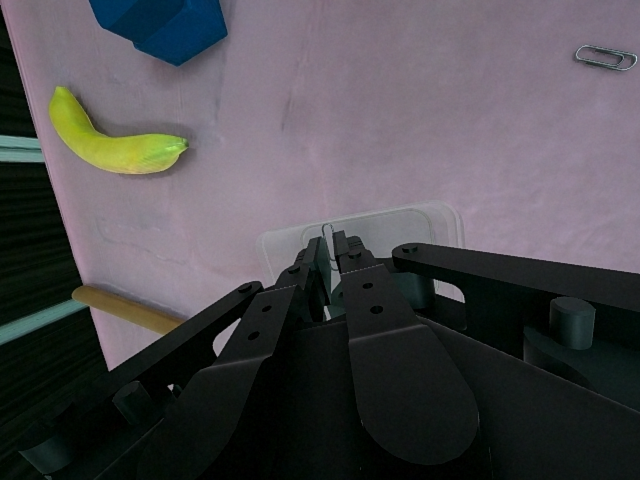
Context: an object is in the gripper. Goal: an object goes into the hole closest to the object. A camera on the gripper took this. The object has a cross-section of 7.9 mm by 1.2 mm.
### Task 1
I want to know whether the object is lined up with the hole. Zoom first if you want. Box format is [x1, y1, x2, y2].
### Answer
[290, 220, 410, 340]
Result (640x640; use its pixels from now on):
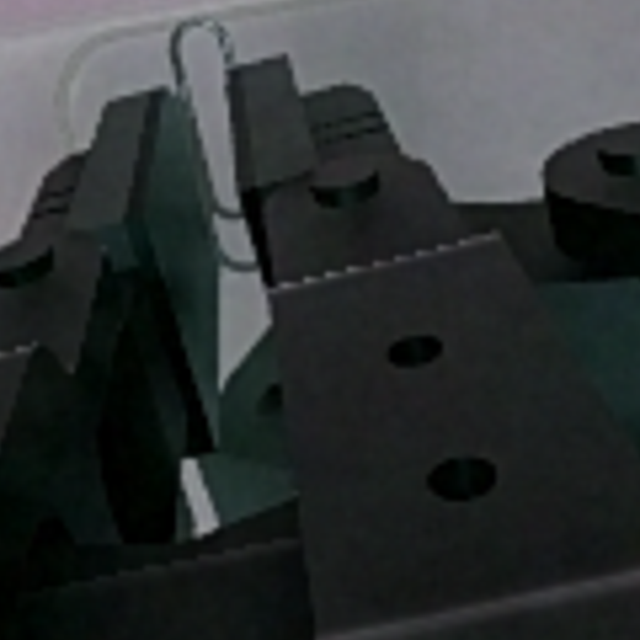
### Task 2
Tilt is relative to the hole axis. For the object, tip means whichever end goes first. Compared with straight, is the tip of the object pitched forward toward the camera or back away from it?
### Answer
The tip is pitched forward toward the camera.
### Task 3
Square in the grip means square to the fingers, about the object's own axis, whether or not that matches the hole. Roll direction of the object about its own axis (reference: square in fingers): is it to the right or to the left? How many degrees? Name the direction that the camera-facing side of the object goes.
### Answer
Hard to tell from this view: probably between 2° right and 37° right. I'd look again from closer, or from another side.
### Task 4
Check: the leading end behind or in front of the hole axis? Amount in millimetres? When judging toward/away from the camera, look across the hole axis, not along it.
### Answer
1.6 mm in front
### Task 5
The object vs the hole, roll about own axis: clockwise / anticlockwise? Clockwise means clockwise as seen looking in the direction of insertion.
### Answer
anticlockwise
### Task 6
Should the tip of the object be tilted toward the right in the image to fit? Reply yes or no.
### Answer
yes
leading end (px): (253, 271)
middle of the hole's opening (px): (315, 392)
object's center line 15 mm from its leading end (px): (219, 138)
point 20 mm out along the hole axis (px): (260, 232)
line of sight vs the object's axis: 82°
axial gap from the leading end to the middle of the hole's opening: 16.5 mm
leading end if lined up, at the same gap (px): (270, 260)
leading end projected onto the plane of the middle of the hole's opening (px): (299, 405)
